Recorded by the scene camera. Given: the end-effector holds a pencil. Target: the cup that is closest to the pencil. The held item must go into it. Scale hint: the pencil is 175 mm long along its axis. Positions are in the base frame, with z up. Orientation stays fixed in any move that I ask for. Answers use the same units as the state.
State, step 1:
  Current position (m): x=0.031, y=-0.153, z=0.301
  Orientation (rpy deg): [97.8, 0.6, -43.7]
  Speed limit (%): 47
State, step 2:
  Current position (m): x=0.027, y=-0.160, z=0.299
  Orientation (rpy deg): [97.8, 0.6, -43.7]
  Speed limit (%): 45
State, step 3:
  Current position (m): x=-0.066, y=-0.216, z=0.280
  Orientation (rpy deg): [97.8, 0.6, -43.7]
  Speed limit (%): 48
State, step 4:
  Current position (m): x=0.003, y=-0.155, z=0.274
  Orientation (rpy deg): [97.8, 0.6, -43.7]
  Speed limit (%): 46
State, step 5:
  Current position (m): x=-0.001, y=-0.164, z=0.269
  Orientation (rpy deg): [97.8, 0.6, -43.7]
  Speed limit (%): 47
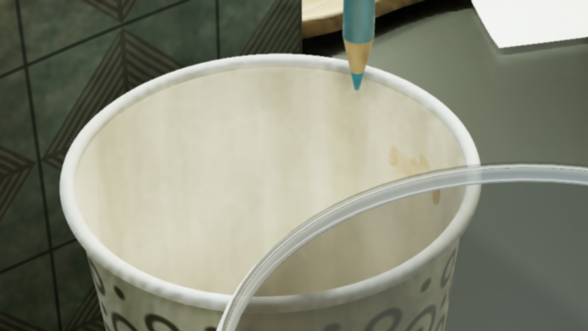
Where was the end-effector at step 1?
x=0.031, y=-0.153, z=0.301
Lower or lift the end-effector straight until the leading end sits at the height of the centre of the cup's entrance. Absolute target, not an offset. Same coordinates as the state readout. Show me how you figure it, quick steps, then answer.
Now at x=-0.001, y=-0.164, z=0.269
Move by x=0.000, y=0.000, z=-0.001
x: -0.001 + 0.000 = -0.001
y: -0.164 + 0.000 = -0.164
z: 0.269 - 0.001 = 0.268
So: x=-0.001, y=-0.164, z=0.268
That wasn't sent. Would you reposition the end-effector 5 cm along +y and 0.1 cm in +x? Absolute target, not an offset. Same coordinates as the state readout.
x=0.000, y=-0.114, z=0.269
